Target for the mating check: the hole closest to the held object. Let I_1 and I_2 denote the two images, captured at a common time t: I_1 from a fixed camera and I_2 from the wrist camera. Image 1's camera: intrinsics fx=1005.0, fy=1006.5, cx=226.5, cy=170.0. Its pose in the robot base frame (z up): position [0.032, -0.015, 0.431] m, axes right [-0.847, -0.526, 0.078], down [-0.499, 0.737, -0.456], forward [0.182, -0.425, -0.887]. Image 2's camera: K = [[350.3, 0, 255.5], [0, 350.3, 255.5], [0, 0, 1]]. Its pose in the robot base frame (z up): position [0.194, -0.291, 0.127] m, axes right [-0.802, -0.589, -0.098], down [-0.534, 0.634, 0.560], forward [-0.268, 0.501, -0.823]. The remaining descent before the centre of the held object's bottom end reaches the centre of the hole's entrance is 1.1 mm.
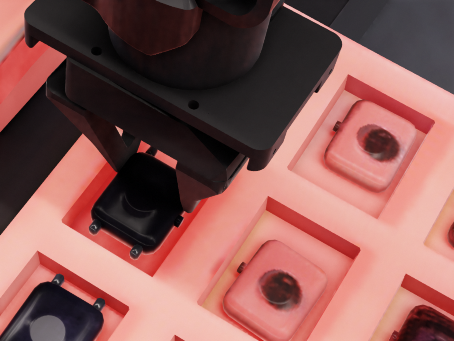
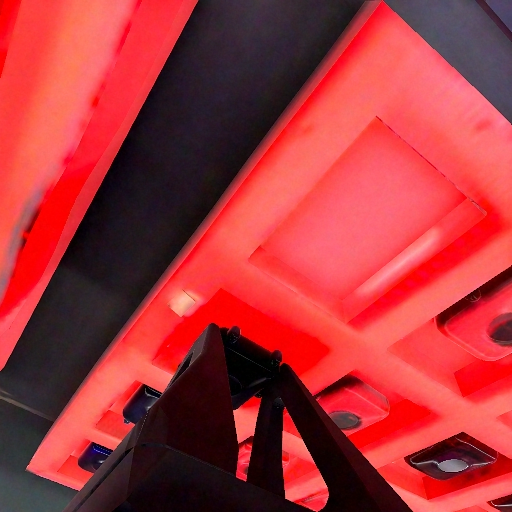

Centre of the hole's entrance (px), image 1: (145,196)
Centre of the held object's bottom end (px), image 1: (143,206)
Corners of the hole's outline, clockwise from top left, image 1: (139,120), (227,172), (151,278), (59,221)
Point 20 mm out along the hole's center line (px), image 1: (145,176)
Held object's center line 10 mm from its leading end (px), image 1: (144,195)
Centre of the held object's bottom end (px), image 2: (227,364)
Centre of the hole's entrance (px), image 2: (229,355)
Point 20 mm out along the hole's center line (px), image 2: (220,395)
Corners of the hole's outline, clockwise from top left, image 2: (221,285), (317,345), (234,407), (150,363)
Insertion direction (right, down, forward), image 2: [0.10, -0.56, 0.82]
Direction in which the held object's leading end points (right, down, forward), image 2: [0.08, -0.54, 0.84]
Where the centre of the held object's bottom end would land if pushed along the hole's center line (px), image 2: (227,362)
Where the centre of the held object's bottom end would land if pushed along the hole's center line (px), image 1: (143,207)
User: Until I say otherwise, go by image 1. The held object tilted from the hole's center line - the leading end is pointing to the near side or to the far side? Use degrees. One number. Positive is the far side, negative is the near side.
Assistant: -1
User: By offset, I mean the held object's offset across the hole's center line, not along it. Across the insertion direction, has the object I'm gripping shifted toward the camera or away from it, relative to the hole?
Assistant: It has shifted toward the camera.
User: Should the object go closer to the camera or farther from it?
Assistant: Farther
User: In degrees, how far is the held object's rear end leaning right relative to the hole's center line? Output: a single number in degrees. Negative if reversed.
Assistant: 1
